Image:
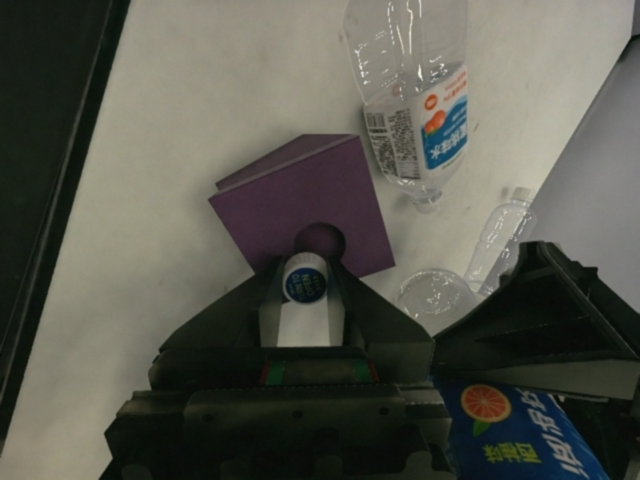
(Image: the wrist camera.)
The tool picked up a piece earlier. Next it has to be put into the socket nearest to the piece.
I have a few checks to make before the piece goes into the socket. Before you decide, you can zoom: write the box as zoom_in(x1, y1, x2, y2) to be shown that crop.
zoom_in(210, 160, 380, 330)
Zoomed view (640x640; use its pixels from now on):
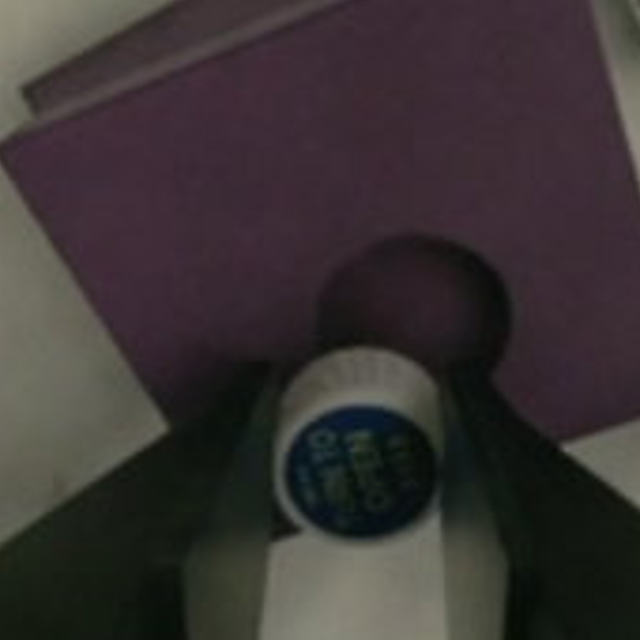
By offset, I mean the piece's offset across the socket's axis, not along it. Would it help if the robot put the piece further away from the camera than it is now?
No
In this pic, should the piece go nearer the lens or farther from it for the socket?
Nearer
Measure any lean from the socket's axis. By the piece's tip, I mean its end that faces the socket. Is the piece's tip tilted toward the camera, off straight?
No.
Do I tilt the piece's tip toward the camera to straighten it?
Yes.
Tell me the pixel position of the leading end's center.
x=362, y=425
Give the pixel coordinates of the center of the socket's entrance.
x=413, y=327
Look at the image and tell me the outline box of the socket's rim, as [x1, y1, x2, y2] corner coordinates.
[314, 235, 512, 410]
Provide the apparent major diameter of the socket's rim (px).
199 px
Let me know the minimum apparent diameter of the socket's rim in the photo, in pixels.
175 px
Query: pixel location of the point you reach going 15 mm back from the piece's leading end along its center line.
x=361, y=471
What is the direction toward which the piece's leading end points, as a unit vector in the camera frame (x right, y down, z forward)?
[-0.05, -0.35, 0.93]
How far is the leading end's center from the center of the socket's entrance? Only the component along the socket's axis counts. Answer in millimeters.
4.1 mm
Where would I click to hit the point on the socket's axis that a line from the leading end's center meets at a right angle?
x=414, y=338
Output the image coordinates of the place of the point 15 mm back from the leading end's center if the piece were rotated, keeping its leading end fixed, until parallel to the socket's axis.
x=362, y=479
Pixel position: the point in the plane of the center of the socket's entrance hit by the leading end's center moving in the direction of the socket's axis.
x=363, y=412
